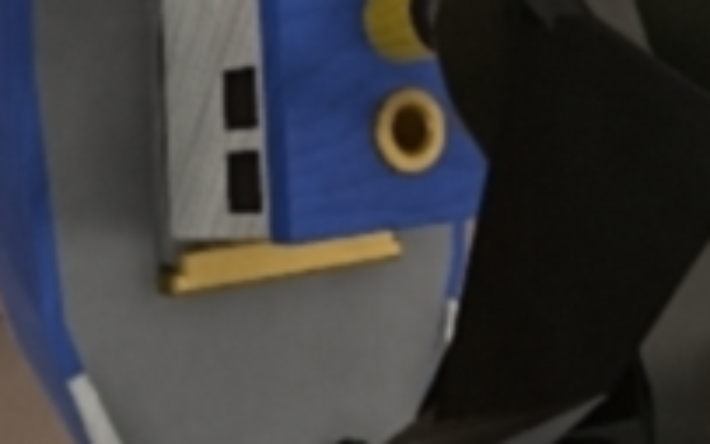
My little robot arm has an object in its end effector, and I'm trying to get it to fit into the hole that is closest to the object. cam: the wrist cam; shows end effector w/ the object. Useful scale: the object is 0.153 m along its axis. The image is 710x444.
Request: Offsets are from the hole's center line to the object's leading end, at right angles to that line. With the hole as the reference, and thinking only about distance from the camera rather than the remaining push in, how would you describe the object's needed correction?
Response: Closer to the camera
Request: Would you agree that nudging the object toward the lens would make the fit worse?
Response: No
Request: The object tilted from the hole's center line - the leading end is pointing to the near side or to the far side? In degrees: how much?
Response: Can't tell exactly from this view: probably between 4.0° to the near side and 30.0° to the far side. A closer look or another angle would help.
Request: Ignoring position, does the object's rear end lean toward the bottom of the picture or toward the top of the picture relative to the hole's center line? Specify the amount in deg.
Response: Hard to tell from this view: probably between 8.0° up and 26.0° down. I'd look again from closer, or from another side.
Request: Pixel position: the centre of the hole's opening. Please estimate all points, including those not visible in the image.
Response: (412, 129)
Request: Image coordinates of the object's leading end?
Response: (461, 115)
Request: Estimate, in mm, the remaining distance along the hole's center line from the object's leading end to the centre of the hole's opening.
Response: 10 mm
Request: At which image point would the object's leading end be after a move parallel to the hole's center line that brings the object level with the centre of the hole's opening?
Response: (429, 118)
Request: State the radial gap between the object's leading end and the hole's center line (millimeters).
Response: 5
